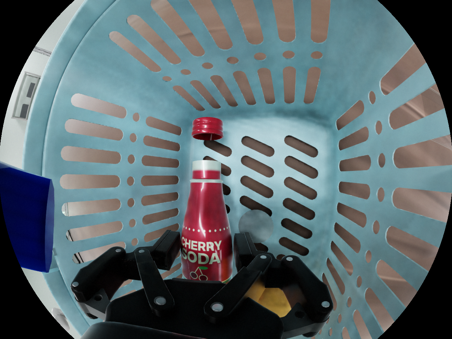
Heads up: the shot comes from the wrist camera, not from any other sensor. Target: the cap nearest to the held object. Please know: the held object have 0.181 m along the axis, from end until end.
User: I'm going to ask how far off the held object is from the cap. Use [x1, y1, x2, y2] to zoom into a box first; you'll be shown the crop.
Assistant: [100, 90, 300, 290]
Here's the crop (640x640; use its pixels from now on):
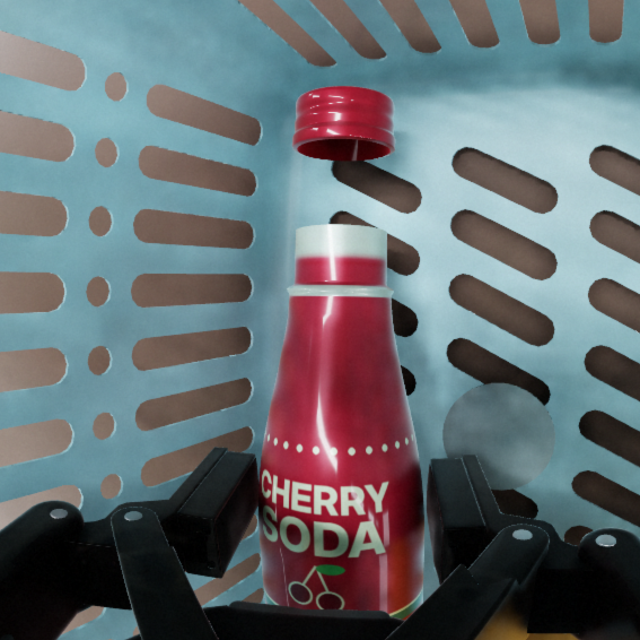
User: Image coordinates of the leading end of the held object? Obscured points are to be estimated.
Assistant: (341, 232)
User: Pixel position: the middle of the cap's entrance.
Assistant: (343, 150)
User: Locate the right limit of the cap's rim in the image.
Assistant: (390, 151)
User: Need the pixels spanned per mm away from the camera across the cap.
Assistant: 0.7
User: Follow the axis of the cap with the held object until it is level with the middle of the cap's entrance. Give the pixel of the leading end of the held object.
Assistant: (343, 152)
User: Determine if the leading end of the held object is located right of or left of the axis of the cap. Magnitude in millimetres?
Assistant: 0.1 mm left
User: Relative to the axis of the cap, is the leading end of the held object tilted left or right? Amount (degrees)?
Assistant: 1° right
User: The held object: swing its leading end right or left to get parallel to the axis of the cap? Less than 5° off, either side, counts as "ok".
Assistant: ok
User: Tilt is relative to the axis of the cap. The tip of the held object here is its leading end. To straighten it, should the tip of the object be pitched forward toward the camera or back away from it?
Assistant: The tip should be pitched forward toward the camera.
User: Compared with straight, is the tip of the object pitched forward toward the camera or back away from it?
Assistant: The tip is pitched back away from the camera.
